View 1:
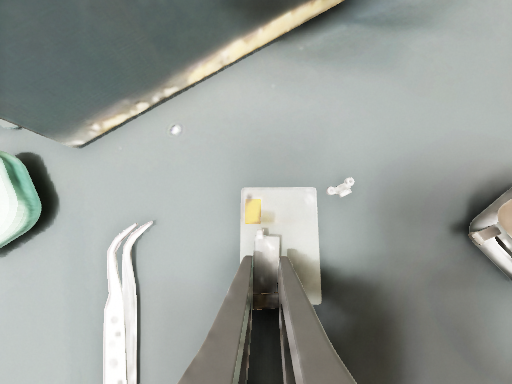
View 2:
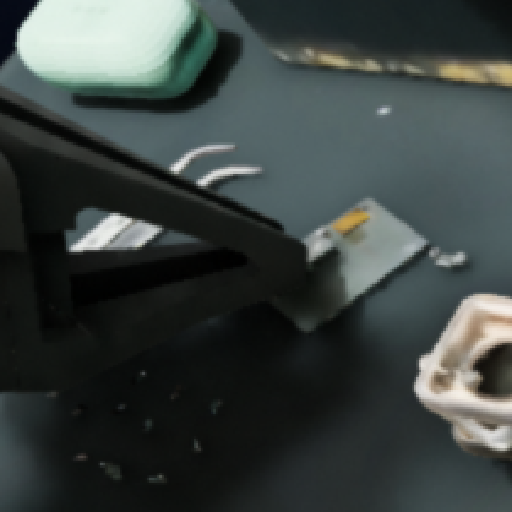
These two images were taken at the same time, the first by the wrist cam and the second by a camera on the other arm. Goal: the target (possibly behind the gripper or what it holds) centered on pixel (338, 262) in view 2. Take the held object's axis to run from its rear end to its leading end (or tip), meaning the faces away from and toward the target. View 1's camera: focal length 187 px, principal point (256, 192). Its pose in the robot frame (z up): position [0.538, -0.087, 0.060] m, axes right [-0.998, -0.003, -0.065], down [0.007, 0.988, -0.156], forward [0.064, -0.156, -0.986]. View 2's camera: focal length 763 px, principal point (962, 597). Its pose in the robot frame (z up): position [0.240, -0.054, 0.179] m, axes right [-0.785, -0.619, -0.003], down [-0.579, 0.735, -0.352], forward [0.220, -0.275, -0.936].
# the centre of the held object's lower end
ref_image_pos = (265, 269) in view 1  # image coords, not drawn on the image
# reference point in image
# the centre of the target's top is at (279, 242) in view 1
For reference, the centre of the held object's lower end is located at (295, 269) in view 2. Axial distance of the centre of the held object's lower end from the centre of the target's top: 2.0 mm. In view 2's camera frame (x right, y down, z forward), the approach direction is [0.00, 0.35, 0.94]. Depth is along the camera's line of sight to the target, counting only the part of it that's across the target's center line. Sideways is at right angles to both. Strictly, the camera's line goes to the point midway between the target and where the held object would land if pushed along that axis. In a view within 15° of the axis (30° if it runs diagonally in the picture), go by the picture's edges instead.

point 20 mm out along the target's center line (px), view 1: (282, 249)
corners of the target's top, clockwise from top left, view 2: (245, 282), (368, 195), (429, 242), (306, 334)
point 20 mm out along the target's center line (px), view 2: (290, 214)
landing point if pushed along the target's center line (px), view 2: (300, 273)
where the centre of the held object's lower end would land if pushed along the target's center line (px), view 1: (265, 268)
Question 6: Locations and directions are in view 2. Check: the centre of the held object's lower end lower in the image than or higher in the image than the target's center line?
lower
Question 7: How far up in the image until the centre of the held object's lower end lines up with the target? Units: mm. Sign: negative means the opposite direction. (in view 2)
+11.3
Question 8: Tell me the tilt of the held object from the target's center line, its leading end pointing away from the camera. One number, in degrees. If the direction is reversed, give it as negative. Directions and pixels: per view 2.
+1
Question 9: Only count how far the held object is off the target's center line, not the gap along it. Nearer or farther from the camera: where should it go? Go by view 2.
nearer
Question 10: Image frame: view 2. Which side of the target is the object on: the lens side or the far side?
the far side
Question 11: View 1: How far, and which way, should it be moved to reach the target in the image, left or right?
6.0 mm right
